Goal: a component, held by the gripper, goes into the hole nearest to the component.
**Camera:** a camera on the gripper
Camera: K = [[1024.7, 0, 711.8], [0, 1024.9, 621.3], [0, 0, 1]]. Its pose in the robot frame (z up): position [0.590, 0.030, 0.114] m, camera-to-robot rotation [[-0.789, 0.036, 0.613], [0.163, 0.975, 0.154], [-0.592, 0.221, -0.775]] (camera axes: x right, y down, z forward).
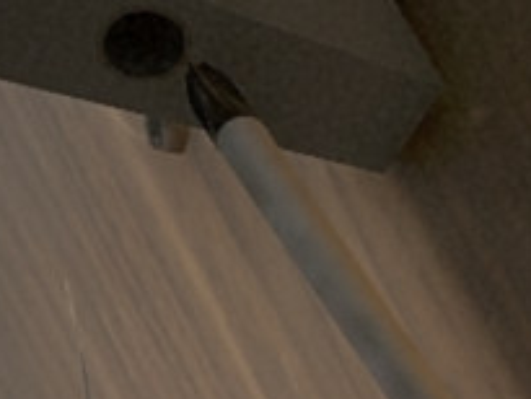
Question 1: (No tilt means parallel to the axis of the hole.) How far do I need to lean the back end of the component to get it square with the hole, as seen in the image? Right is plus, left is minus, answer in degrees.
-4°
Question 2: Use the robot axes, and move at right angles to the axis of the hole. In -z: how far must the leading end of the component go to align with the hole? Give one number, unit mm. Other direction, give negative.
-3
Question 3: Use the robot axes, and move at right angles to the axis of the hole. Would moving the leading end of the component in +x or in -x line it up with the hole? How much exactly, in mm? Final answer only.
+x, 2 mm
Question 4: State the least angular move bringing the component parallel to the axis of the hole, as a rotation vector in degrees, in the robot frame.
[2, 1, -3]
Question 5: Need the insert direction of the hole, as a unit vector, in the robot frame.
[0.46, -0.89, 0.00]
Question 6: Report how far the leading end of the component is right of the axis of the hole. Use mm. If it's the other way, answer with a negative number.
+4
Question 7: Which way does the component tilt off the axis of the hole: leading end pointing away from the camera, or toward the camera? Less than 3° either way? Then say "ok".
ok
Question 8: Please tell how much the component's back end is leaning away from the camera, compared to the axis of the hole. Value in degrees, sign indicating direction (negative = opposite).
0
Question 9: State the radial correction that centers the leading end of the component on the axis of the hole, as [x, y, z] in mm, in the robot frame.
[2.3, 1.2, 2.8]
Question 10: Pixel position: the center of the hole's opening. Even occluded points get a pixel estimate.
(144, 45)
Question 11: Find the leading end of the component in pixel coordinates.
(195, 69)
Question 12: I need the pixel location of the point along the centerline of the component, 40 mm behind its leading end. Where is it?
(369, 326)
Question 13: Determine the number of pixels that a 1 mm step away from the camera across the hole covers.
7.4
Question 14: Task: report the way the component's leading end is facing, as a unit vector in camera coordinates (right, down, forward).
[-0.57, -0.81, 0.14]
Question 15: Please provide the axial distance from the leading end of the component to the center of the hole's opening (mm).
6 mm
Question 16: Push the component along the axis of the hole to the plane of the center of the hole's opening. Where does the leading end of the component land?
(174, 32)
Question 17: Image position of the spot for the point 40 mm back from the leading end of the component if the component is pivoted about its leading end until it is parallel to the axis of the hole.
(347, 338)
